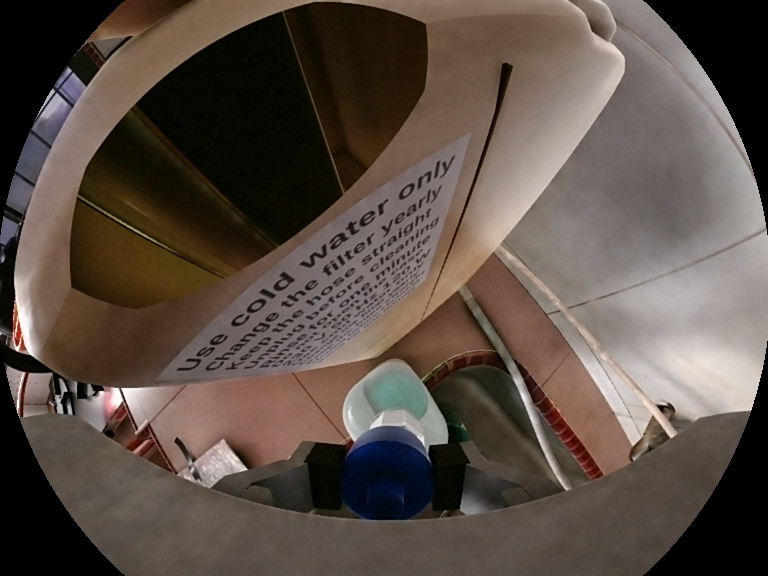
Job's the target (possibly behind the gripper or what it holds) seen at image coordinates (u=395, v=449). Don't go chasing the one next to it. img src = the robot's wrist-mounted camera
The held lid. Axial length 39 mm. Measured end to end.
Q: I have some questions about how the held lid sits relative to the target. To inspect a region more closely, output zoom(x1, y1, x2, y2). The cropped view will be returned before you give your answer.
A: zoom(280, 390, 440, 550)
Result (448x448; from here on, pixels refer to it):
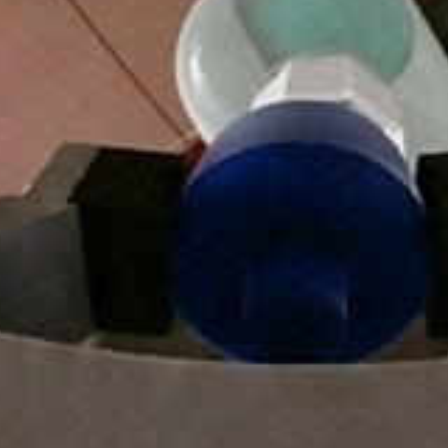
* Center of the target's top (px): (323, 165)
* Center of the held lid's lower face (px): (302, 198)
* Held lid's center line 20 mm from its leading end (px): (298, 255)
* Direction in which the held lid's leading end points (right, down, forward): [0.04, 0.30, 0.95]
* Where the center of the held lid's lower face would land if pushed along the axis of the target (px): (303, 189)
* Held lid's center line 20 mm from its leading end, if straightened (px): (296, 267)
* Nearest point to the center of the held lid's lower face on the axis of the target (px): (323, 174)
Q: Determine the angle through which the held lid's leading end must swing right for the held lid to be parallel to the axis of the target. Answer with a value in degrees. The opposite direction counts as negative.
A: 0
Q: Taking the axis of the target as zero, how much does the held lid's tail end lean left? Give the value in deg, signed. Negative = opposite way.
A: 0
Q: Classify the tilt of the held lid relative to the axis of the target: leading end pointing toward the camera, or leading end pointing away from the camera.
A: Away
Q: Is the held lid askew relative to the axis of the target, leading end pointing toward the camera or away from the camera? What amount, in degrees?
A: Away, 4°
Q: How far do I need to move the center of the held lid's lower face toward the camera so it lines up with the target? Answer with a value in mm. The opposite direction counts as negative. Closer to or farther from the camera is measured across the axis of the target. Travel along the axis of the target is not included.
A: 4
